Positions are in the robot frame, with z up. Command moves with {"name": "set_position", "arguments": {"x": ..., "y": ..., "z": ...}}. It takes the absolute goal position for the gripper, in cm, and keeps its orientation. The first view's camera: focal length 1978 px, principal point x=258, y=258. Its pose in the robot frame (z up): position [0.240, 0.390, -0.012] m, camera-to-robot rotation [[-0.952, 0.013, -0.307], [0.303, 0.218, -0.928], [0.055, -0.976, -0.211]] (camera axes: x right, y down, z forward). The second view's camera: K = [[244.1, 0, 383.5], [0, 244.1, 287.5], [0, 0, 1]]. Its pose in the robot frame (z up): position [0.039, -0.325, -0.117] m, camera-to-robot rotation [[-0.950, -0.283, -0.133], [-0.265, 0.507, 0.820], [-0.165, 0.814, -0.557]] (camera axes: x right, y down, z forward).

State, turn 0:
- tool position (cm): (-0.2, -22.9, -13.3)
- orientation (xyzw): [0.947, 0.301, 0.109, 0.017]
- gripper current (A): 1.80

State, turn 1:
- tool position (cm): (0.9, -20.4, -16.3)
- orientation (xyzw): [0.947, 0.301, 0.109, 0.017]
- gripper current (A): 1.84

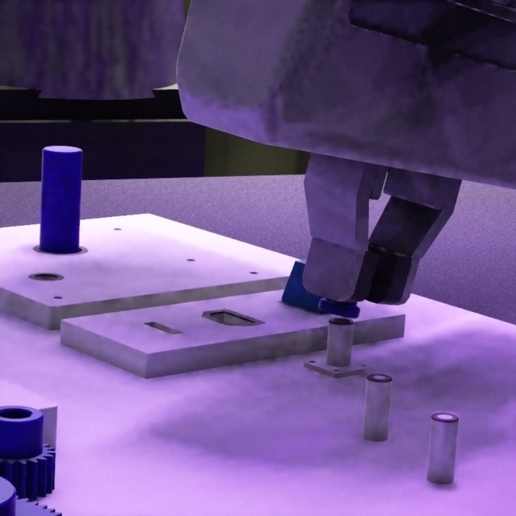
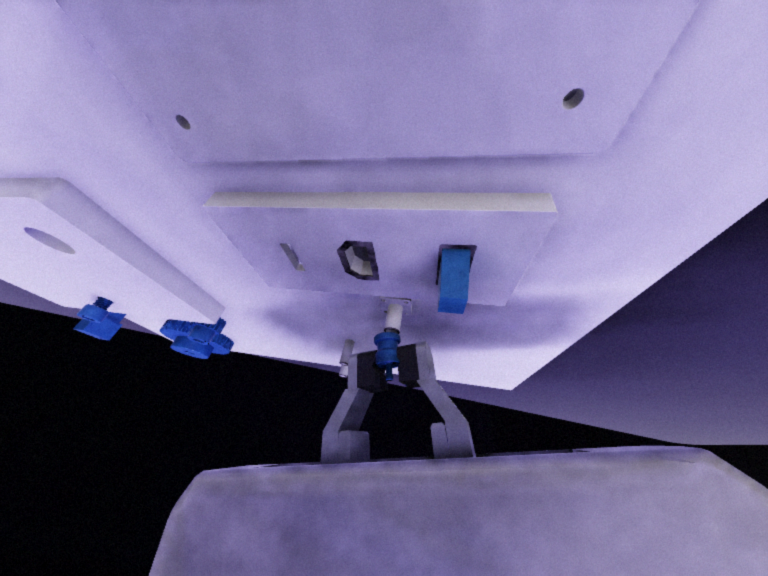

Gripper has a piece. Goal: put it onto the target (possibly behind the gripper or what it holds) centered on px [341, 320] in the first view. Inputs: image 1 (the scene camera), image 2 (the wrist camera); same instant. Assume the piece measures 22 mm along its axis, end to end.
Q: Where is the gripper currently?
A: (0.9, -20.4, -16.3)
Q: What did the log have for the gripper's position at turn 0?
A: (-0.2, -22.9, -13.3)
